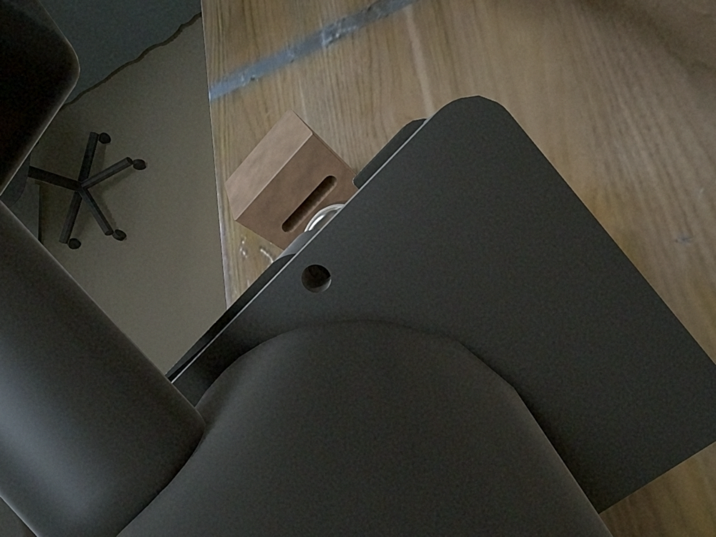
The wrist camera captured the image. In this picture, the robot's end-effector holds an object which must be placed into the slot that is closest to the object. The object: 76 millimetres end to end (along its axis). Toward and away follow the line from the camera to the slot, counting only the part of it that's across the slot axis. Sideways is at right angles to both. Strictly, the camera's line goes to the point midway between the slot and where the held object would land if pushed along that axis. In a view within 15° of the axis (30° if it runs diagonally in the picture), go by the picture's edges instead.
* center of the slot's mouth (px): [309, 205]
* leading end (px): [318, 215]
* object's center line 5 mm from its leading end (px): [322, 220]
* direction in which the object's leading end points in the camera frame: [-0.44, -0.67, 0.60]
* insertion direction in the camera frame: [-0.38, -0.60, 0.70]
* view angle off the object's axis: 42.6°
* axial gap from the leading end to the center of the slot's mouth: 19.3 mm
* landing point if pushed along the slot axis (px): [308, 198]
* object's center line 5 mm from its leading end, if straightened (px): [321, 219]
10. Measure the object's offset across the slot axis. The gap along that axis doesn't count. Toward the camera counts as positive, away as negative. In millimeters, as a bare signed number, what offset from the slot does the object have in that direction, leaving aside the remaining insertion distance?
4.2
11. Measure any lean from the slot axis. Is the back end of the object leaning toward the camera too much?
No
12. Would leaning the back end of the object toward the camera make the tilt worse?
No
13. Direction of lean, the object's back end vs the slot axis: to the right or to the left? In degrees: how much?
right, 0.6°
